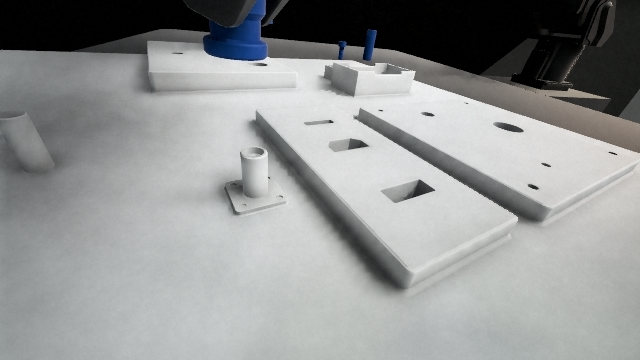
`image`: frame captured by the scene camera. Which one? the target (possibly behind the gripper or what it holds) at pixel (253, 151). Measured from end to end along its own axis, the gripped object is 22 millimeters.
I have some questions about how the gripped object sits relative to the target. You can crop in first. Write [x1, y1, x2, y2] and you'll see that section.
[100, 0, 330, 230]
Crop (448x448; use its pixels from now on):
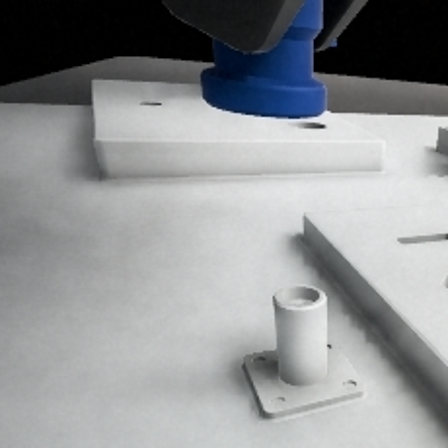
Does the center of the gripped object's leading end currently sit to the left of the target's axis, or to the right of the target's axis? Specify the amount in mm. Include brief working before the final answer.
Bottom at (266, 107), target at (299, 295)
Gap along the axis ≈ 27.5 mm
Pushed straight on, it lands at (279, 302)
Its miss has a component of 20.4 px left
Scale that way ≈ 6.58 px/mm
Offset = 20.4 / 6.58 = 3.1 mm
So: 3.1 mm left
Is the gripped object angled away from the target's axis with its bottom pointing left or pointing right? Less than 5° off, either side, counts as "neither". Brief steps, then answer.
Bottom at (266, 107)
10 mm back along its center line: (262, 10)
If it were straight, that would be at (259, 10)
The difference has a component of 2.3 px right
At about 9.31 px/mm, that's 2.3 / 9.31 = 0.2 mm
Its top leans asin(0.2 / 10) = 1° that way, so its bottom points left
So: neither
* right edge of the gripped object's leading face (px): (325, 113)
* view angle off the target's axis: 63°
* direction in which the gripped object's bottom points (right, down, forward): [-0.13, 0.83, 0.54]
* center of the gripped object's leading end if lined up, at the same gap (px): (291, 106)
